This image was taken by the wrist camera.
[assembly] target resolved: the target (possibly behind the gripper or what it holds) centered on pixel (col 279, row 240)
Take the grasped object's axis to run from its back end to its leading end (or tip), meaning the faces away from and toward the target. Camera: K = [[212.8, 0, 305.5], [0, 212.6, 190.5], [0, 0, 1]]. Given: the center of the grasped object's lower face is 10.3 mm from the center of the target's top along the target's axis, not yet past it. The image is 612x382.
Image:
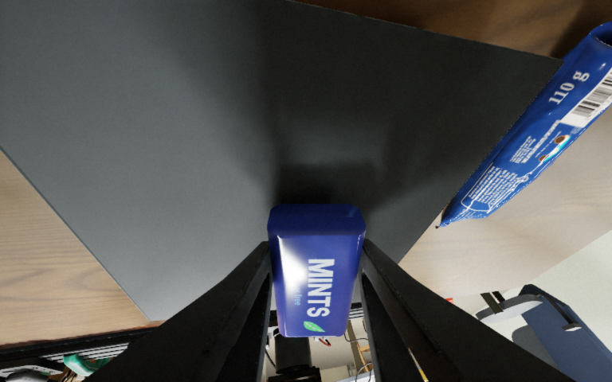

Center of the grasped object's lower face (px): (312, 260)
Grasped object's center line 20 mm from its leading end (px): (314, 293)
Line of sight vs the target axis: 55°
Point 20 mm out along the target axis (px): (281, 274)
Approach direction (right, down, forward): [-0.14, -0.66, 0.74]
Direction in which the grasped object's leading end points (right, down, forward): [-0.01, -0.51, 0.86]
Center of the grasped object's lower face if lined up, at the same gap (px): (280, 257)
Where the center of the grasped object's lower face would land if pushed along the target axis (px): (310, 244)
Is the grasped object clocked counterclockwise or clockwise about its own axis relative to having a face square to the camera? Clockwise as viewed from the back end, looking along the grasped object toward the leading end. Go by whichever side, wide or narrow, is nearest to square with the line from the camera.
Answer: Clockwise
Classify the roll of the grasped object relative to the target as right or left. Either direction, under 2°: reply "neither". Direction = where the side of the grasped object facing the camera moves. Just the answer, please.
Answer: Left
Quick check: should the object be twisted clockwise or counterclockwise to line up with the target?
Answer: clockwise
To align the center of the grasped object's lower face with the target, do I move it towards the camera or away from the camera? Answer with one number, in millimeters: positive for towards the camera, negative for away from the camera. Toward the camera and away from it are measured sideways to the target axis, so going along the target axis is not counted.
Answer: 8.1
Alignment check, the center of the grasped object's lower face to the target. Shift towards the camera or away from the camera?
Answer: Towards
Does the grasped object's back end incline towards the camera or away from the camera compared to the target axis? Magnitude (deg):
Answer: Towards, 12°
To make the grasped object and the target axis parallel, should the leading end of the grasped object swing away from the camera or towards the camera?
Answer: Towards
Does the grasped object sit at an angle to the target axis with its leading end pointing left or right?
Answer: Right
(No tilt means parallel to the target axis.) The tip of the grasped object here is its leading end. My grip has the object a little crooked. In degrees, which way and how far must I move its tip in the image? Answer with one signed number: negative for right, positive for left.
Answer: 7°
